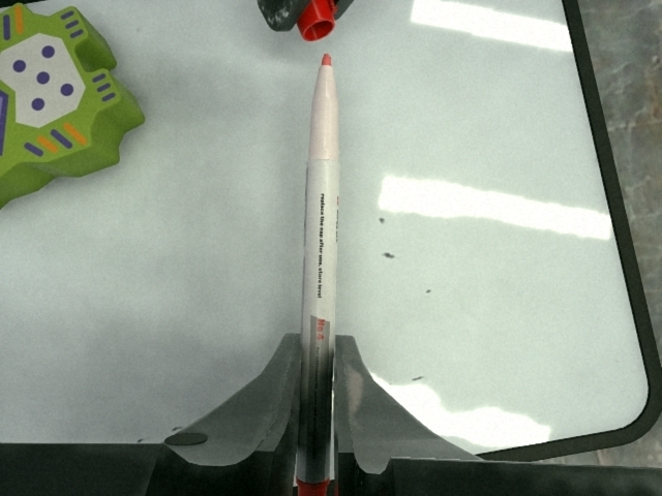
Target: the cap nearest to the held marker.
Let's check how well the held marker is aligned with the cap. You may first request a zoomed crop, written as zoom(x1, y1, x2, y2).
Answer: zoom(250, 10, 410, 170)
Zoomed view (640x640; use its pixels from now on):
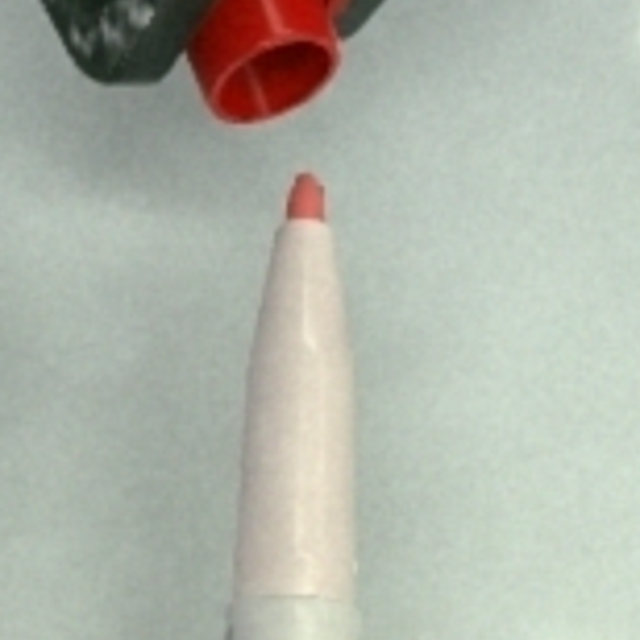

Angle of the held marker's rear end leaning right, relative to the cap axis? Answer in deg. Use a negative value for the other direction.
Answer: -22

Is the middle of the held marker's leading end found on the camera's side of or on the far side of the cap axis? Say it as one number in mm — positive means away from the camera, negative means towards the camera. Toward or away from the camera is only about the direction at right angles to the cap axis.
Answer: 3.9

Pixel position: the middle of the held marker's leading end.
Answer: (307, 174)

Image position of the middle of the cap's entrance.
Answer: (274, 80)

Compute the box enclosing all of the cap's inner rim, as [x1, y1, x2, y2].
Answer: [217, 41, 331, 118]

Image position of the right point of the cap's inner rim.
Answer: (330, 55)

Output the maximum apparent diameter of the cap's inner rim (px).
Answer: 122 px

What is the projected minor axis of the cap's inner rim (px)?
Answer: 62 px

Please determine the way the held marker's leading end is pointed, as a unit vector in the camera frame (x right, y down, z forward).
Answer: [0.03, -1.00, 0.01]

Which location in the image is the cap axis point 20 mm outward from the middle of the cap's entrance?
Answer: (371, 330)

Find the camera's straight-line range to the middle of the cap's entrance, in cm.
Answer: 14.7 cm

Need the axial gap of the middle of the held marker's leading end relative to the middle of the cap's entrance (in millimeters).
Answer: 5.6 mm

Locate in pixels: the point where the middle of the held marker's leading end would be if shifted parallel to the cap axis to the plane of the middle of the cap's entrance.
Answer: (281, 106)
